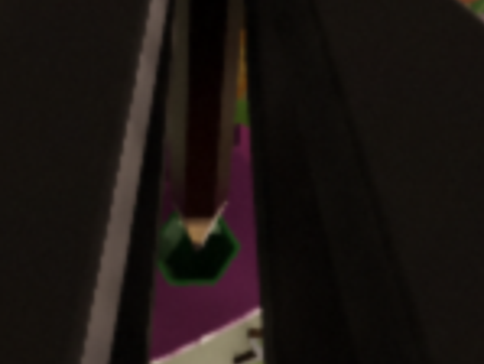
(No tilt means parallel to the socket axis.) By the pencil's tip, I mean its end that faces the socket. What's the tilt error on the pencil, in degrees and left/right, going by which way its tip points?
4° left
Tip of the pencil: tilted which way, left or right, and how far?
4° to the left
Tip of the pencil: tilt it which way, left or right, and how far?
4° to the right
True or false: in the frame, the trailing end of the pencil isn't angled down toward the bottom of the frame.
True
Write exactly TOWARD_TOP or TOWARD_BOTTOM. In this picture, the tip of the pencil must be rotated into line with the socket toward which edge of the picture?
TOWARD_TOP
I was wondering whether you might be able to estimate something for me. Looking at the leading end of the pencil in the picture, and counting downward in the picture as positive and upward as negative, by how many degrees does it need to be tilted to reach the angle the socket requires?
-24°
